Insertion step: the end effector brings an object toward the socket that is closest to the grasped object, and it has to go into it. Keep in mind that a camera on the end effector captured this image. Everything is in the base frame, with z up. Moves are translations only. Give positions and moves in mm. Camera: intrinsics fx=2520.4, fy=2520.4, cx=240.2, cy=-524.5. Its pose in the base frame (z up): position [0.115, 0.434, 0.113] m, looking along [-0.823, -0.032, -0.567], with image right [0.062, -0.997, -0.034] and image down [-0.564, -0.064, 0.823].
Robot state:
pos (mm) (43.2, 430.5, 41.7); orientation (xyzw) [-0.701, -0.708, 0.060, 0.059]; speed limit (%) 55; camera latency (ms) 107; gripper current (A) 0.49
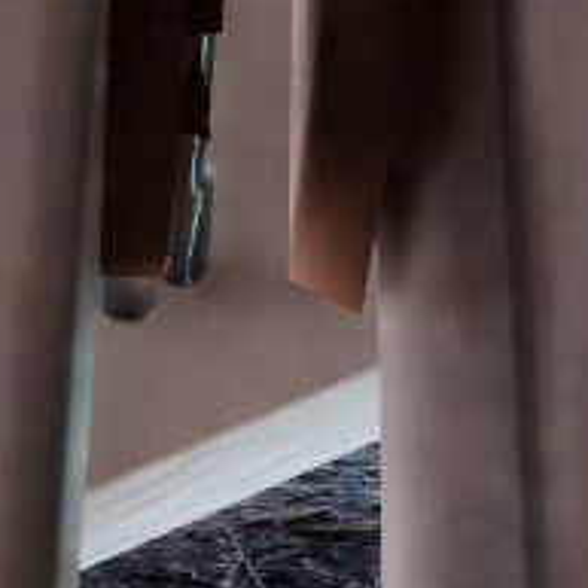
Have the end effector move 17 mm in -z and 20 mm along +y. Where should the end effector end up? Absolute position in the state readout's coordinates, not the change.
(43.2, 450.5, 24.7)
